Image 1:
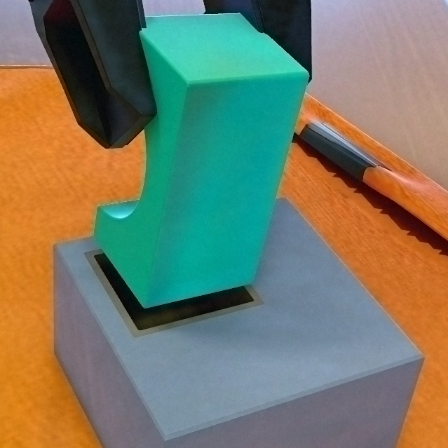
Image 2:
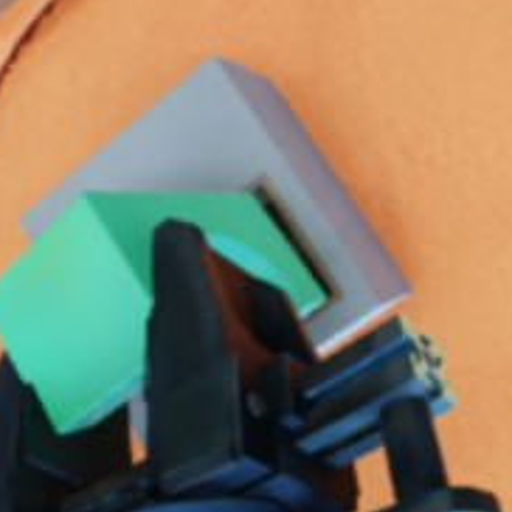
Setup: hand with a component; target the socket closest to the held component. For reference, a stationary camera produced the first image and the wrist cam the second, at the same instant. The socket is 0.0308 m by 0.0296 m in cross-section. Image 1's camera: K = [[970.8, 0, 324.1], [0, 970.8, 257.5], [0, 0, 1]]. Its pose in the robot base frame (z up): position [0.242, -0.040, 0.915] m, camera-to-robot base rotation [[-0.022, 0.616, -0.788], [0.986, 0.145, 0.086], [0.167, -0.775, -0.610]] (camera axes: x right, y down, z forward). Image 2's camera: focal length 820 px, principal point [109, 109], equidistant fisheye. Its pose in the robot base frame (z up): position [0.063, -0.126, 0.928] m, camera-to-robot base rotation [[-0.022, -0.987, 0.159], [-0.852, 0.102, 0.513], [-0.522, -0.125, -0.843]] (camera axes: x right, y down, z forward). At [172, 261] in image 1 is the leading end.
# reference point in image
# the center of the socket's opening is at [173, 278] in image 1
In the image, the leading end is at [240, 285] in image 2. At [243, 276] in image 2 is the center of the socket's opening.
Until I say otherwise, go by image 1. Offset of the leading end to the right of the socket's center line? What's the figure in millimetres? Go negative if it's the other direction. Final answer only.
-0.6

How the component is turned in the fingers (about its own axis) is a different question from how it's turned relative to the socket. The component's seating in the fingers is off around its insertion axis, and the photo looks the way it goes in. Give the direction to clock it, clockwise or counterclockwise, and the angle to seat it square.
clockwise, 6°

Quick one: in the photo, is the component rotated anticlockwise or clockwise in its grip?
It's rotated anticlockwise in its grip.

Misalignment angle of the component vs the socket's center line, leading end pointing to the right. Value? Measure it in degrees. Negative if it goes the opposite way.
-5

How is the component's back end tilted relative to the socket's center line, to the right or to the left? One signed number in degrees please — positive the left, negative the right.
-5

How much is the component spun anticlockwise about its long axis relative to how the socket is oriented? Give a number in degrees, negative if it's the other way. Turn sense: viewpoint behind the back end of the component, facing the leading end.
4

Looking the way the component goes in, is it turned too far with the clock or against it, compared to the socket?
Against it

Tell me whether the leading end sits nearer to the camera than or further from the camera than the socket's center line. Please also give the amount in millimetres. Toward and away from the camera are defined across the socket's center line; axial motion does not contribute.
1.9 mm further

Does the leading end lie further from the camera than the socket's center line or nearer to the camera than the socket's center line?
Further
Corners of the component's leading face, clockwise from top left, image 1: [92, 236], [197, 218], [252, 285], [144, 310]
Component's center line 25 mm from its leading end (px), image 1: [189, 178]
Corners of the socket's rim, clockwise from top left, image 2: [161, 259], [262, 183], [333, 294], [224, 366]
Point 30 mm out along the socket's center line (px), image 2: [184, 285]
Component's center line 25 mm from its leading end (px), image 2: [181, 297]
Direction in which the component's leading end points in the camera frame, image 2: [0.59, 0.09, 0.80]
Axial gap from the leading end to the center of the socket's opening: 3.9 mm
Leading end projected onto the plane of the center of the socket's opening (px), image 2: [247, 284]
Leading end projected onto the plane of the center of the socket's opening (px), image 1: [171, 272]

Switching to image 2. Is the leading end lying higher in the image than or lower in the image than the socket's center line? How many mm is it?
1.9 mm lower

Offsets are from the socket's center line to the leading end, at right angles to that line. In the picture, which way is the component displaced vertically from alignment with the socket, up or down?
Down
